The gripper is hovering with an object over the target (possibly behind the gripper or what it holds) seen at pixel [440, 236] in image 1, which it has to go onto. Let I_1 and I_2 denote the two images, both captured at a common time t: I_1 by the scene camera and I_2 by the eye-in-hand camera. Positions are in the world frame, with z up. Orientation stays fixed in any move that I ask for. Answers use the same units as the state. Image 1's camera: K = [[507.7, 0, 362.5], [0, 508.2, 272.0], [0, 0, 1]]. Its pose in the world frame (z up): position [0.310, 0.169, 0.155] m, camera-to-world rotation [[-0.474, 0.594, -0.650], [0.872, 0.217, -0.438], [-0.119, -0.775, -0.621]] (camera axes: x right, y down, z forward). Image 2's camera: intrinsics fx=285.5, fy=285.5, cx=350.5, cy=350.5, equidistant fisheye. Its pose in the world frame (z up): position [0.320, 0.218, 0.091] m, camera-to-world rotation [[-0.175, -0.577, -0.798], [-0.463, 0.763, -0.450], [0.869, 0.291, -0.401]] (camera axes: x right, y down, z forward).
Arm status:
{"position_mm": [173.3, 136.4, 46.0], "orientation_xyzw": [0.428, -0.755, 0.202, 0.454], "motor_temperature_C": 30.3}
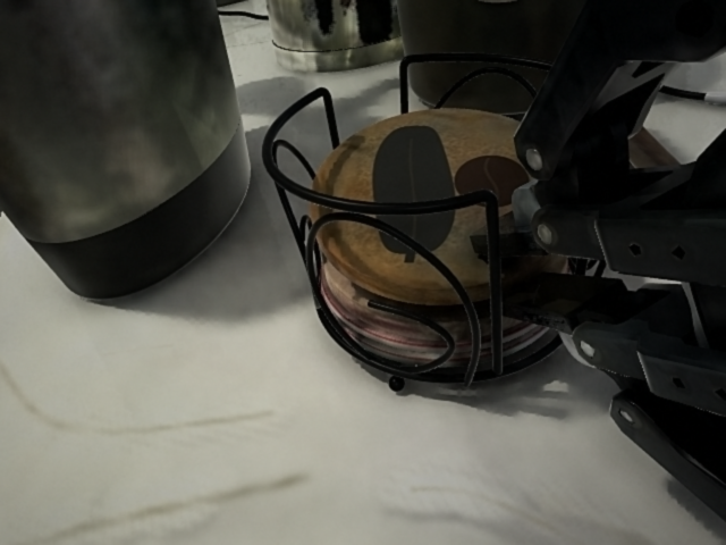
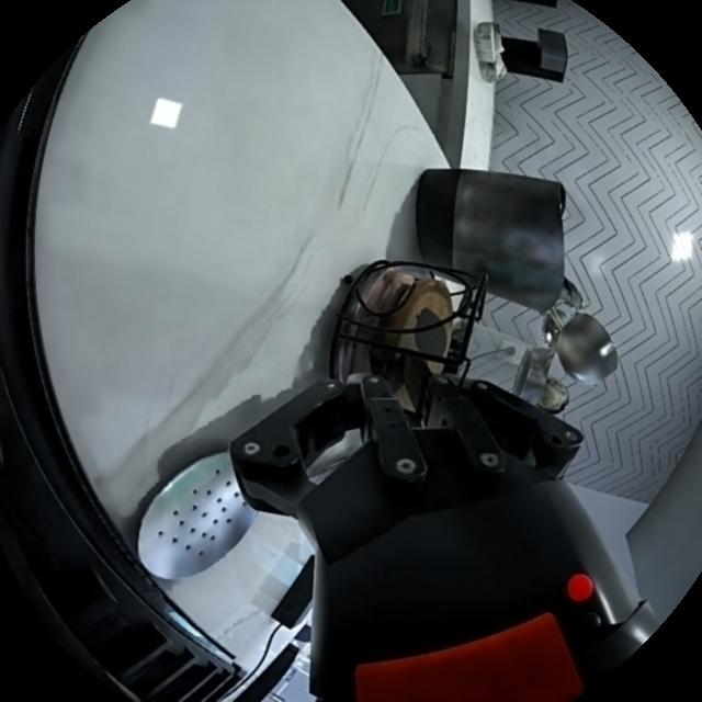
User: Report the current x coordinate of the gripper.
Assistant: 173.3
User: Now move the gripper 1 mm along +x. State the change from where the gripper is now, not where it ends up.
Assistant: [1.0, 0.0, 0.0]
